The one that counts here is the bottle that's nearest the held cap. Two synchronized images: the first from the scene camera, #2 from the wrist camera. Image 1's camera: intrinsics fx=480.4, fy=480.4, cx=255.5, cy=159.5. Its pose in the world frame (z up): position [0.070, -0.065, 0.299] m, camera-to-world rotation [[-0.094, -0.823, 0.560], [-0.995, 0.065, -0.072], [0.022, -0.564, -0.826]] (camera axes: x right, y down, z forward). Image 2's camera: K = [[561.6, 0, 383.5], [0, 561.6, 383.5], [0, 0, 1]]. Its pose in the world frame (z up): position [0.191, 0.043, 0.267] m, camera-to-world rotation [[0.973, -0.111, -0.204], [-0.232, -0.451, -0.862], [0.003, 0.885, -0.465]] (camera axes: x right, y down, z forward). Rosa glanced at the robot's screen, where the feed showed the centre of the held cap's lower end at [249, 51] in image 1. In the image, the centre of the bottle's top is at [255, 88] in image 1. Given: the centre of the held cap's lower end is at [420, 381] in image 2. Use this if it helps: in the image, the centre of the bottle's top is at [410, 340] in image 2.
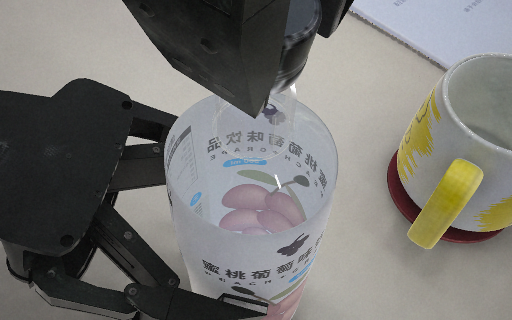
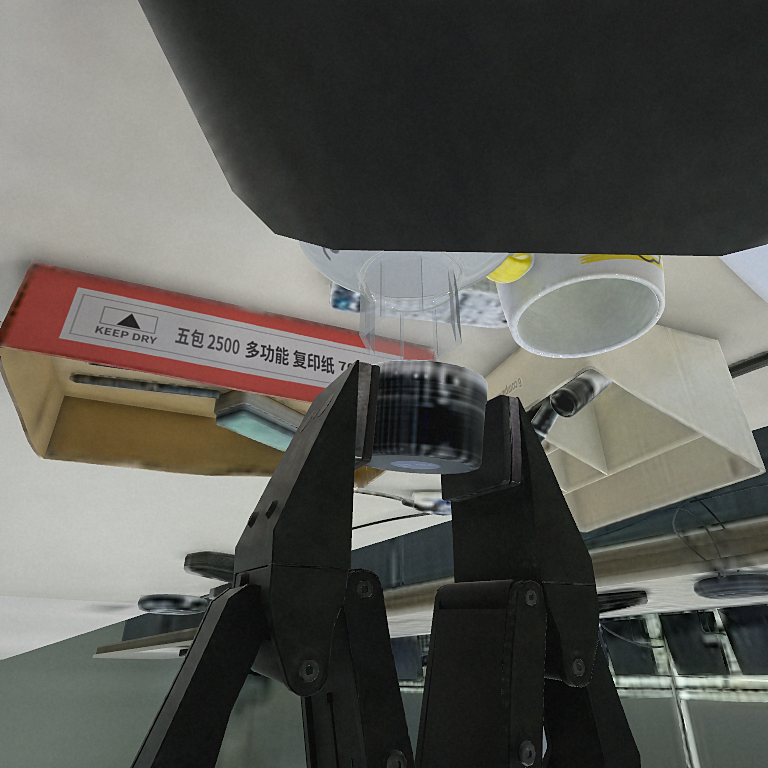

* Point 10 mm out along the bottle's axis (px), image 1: [255, 64]
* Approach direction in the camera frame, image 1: [-0.02, 0.56, 0.83]
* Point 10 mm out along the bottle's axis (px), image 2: [411, 374]
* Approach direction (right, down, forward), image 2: [0.00, -0.89, 0.46]
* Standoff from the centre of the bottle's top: 1.29 cm
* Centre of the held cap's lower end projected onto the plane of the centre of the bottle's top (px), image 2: [418, 335]
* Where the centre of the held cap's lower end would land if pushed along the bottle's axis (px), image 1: [249, 82]
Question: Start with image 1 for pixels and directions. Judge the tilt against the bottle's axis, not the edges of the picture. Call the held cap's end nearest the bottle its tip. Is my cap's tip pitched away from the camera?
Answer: Yes.
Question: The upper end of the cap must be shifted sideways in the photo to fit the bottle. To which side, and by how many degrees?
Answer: Left, 10°
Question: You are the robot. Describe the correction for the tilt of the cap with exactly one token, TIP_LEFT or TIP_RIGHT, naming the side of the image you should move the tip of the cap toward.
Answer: TIP_RIGHT
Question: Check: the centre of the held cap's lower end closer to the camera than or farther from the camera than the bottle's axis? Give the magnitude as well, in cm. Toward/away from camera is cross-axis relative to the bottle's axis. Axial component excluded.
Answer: 0.21 cm farther
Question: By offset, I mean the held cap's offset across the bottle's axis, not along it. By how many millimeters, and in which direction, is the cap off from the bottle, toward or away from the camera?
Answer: 2.1 mm away from the camera
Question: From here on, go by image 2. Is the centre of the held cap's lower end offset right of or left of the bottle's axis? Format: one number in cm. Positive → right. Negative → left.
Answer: 0.20
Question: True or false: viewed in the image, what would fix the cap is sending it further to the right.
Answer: False
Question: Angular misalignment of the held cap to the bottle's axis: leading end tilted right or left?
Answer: Right
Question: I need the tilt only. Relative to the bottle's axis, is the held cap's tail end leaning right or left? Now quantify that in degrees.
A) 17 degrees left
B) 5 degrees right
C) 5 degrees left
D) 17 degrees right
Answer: C
